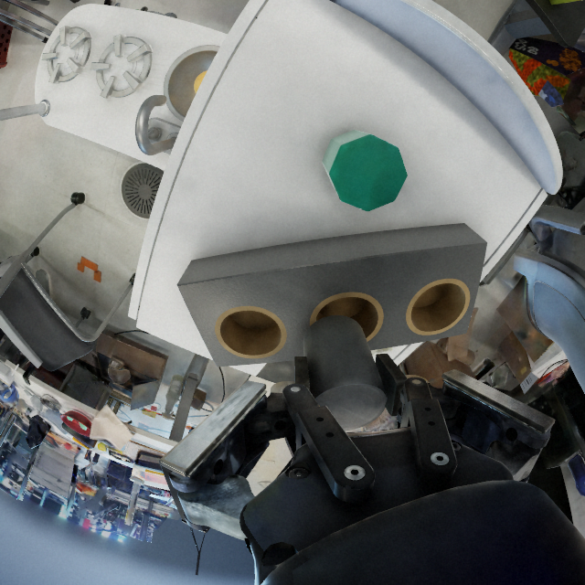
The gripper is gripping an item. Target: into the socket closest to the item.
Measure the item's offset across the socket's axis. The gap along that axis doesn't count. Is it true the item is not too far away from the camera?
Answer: No

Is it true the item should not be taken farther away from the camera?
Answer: Yes

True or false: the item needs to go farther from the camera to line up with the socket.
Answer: False

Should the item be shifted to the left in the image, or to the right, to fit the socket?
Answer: It should be shifted to the right.

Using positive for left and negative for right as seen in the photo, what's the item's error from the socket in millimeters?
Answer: +11 mm

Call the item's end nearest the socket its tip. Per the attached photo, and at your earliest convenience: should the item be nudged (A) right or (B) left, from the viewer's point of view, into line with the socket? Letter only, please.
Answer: A

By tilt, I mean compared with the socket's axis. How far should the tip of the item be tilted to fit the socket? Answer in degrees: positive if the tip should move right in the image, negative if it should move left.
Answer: +3°

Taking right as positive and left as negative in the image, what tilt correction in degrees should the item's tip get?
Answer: 3°

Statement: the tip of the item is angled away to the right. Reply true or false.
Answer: false

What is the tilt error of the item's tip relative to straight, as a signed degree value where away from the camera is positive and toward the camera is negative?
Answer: +6°

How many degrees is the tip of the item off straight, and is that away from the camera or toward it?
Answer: 6°, away from the camera

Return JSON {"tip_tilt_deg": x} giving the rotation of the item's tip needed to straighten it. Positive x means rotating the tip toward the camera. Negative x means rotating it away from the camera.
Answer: {"tip_tilt_deg": 6}
